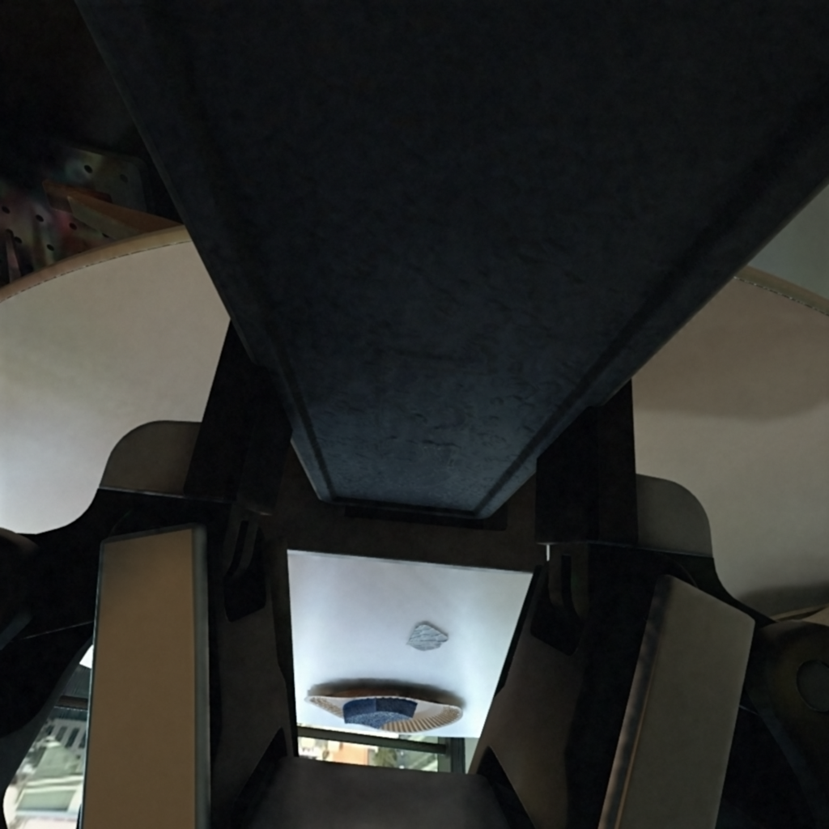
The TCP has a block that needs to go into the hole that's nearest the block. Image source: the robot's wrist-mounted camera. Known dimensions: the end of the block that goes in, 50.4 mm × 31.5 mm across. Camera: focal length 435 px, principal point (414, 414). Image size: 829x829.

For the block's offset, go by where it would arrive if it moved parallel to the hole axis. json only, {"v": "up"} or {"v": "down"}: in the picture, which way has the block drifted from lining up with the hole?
{"v": "up"}
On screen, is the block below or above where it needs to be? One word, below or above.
above
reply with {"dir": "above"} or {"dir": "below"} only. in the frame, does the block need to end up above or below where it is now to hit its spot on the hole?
{"dir": "below"}
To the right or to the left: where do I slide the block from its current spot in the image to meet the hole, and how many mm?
To the right, 5 mm
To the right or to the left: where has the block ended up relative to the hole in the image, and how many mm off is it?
To the left, 5 mm
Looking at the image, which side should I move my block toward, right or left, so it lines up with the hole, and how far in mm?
Right, 5 mm
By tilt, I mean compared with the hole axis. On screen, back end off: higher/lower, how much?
Higher, 5°
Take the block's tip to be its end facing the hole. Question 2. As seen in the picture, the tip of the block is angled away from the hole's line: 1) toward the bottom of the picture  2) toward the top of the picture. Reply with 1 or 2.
1
